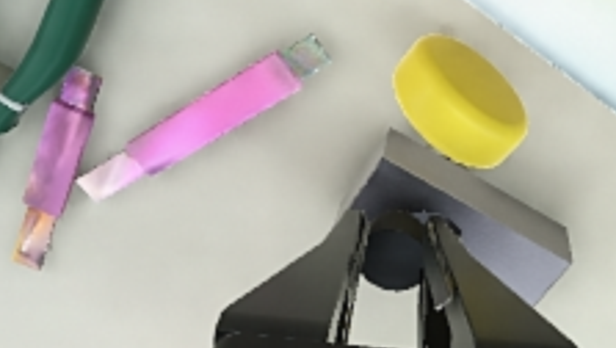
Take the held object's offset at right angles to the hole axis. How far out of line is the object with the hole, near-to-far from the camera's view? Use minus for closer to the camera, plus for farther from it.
-2.8 mm

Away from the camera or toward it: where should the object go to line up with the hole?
Away from it

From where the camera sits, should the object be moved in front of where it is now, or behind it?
behind

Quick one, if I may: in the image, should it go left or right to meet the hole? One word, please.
right

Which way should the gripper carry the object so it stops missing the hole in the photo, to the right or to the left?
It should carry it to the right.

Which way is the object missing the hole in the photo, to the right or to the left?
It's missing it to the left.
